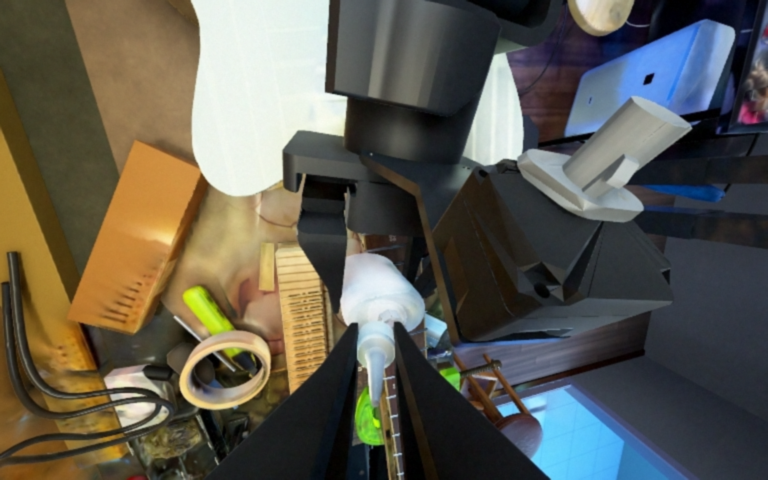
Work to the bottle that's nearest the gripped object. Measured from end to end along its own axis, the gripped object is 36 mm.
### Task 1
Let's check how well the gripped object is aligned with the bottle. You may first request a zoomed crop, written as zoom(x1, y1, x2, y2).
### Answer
zoom(300, 300, 420, 420)
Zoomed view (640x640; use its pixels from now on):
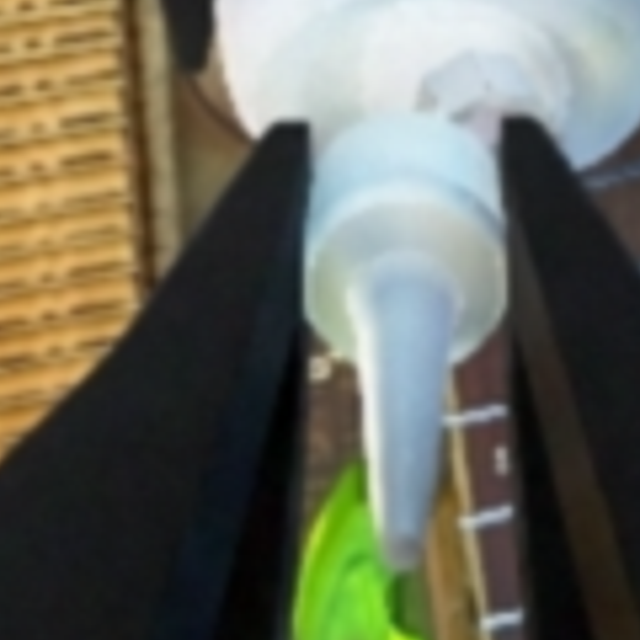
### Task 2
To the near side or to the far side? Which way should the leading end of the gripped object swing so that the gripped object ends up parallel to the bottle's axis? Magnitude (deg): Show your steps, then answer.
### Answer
Leading end at (406,203)
30 mm back along its center line: (402,481)
If it were straight, that would be at (503,494)
The difference has a component of 47.3 px to the near side
At about 13.17 px/mm, that's 47.3 / 13.17 = 3.6 mm
Its back end leans asin(3.6 / 30) = 7° that way, so its leading end points to the far side
=> Near side, 7°
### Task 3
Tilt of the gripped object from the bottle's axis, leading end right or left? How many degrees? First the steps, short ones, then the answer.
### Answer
Leading end at (406,203)
30 mm back along its center line: (402,481)
If it were straight, that would be at (503,494)
The difference has a component of 88.7 px left
At about 16.9 px/mm, that's 88.7 / 16.9 = 5.2 mm
Its back end leans asin(5.2 / 30) = 10° that way, so its leading end points right
=> Right, 10°
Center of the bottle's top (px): (497,154)
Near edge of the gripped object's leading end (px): (372,116)
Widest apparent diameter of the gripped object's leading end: 198 px
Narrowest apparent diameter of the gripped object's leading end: 181 px
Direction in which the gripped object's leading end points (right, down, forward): [-0.02, -0.17, 0.99]
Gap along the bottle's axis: 4.9 mm
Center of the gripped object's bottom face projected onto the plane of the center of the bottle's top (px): (394,170)
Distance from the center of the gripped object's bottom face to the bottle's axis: 9.1 mm
